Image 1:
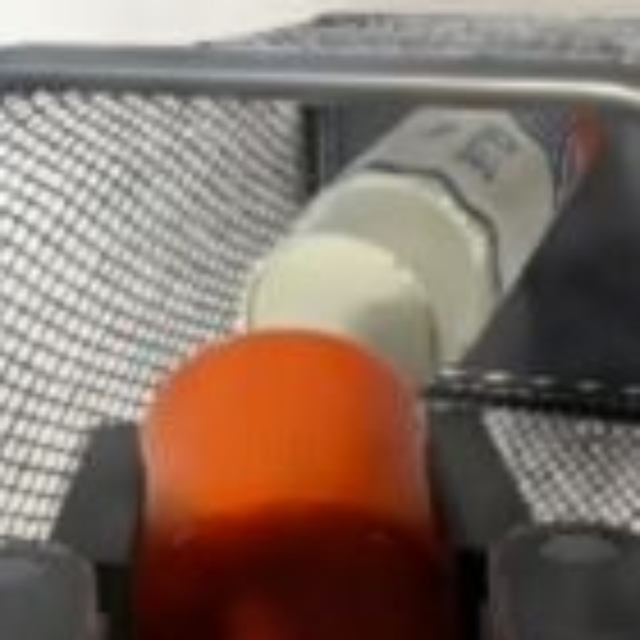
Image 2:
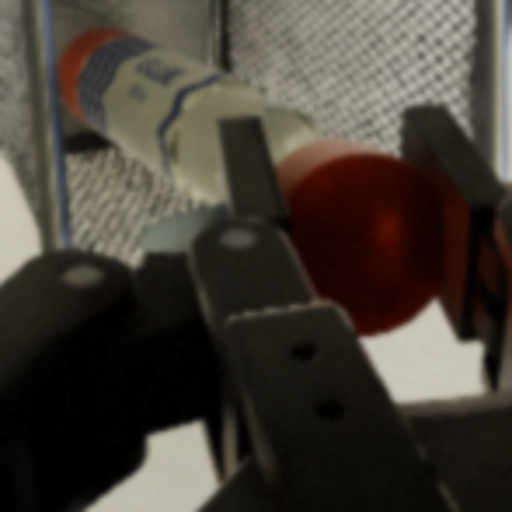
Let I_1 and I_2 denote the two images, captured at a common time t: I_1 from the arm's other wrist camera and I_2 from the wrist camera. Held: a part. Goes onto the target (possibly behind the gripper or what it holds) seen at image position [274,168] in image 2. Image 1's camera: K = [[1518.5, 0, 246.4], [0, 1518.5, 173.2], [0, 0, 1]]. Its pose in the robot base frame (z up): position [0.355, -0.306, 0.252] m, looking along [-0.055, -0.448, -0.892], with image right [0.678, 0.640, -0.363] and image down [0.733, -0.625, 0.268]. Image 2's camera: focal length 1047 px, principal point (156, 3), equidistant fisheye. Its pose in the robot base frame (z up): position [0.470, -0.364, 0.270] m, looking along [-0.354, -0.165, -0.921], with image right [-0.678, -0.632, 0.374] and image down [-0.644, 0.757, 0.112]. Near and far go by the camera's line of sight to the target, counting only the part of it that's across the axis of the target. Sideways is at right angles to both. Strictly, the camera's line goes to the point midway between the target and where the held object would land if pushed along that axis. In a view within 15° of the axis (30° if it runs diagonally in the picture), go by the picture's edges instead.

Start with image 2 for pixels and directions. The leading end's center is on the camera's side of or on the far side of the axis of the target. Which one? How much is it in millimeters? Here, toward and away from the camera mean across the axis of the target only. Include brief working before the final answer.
Image 2: leading end at (335, 220), target at (274, 168)
Image 1: leading end at (283, 449), target at (336, 334)
Let g be the gap along the axis, d the offset away from image 2's camera, and s the offset downward in image 2
s ≈ 3.0 mm
In image 2 it looks 12.9 mm out along the axis: 0.54 g + 0.84 d - 0.01 s = 12.9
In image 1 it looks 3.3 mm across the axis (right is positive): -1.0 d - 0.07 s = 3.3
Solving: g = 29.4 mm, d = -3.5 mm
Answer: camera's side, 3.5 mm
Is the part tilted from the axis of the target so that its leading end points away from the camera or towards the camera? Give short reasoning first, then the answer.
Leading end at (335, 220)
20 mm back along its center line: (359, 242)
If it were straight, that would be at (405, 259)
The difference has a component of 41.2 px towards the camera
At about 5.23 px/mm, that's 41.2 / 5.23 = 7.9 mm
Its tail end leans asin(7.9 / 20) = 23° that way, so its leading end points away from the camera
Answer: away
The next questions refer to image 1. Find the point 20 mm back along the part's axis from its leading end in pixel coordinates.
(289, 599)
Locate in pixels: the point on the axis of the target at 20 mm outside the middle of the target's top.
(273, 406)
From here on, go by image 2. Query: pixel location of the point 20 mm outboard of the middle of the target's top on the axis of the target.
(329, 197)
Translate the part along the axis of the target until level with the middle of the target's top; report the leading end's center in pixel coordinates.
(253, 174)
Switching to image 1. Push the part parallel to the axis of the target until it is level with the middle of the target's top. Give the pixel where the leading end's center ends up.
(375, 334)
